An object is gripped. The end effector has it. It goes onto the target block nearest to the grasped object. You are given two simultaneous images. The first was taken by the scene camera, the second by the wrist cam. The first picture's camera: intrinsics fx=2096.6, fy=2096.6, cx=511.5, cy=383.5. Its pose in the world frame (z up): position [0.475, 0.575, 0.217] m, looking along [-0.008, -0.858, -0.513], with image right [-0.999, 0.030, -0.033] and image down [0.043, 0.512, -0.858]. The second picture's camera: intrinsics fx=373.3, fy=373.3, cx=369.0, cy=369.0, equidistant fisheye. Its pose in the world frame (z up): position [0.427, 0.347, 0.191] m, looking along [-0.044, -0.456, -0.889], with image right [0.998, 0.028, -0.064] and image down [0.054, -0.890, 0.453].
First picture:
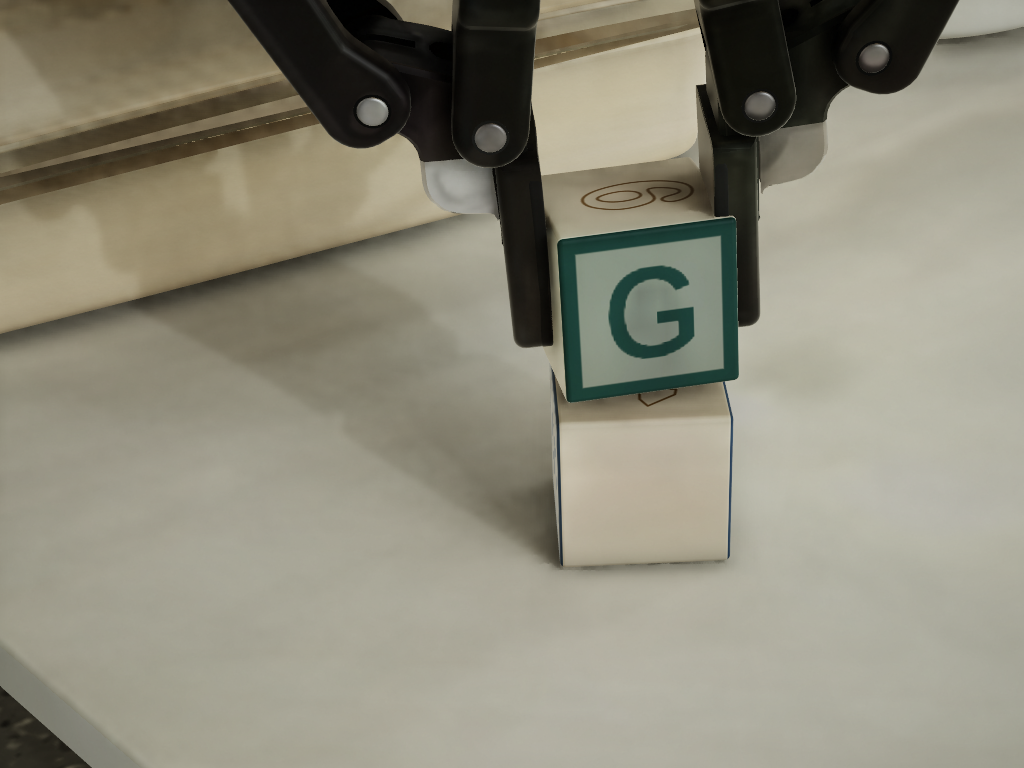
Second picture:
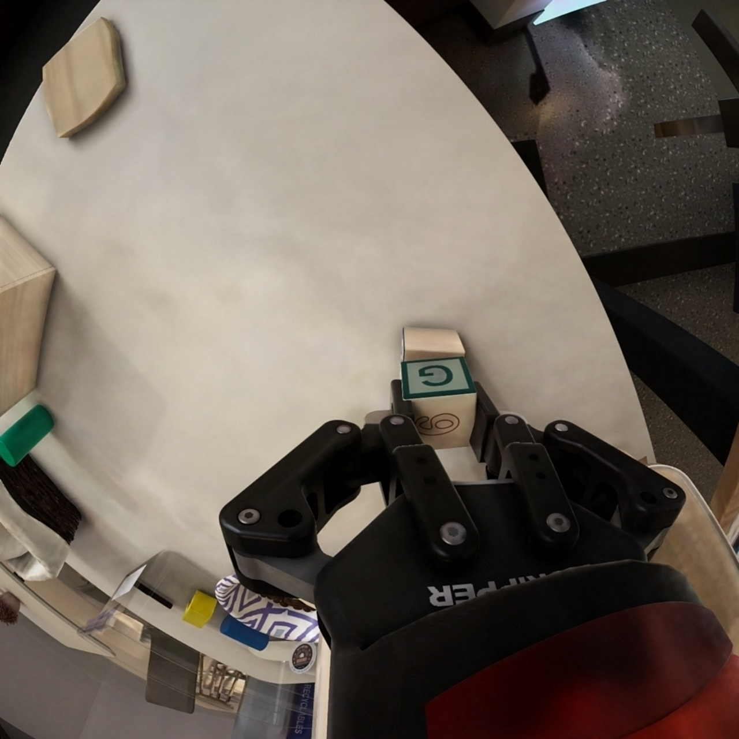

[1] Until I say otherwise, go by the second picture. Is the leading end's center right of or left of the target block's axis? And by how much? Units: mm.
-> 0 mm

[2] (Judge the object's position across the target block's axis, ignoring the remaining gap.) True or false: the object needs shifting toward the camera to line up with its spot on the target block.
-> True

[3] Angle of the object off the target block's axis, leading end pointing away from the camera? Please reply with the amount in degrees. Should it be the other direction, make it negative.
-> -4.4

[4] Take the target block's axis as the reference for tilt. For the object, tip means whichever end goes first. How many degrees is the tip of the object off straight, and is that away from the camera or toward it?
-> 4.4°, toward the camera

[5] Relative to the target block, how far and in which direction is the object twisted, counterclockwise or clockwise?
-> It's twisted 8.5° counterclockwise.

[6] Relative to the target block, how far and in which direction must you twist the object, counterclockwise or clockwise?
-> Twist it 8.5° clockwise.

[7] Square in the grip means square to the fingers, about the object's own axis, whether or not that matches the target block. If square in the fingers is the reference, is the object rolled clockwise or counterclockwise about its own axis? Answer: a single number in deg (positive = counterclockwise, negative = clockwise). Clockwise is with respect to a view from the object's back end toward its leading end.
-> 8.6
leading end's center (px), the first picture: x=634, y=355
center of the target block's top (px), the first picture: x=638, y=375
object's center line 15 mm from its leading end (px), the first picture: x=630, y=277
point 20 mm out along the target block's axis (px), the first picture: x=637, y=273
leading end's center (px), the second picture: x=433, y=384
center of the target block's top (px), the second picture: x=432, y=378
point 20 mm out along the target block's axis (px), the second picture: x=436, y=400
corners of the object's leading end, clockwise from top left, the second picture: x=400, y=360, x=464, y=355, x=463, y=406, x=404, y=412
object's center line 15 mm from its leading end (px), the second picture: x=436, y=403
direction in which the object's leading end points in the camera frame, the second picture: [0.03, -0.52, 0.86]
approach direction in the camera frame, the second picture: [0.06, -0.45, 0.89]
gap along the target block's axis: 3 mm
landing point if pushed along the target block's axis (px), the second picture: x=432, y=382
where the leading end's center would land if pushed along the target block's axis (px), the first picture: x=634, y=370

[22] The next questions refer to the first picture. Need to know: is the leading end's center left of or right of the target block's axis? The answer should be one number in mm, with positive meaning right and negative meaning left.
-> -1
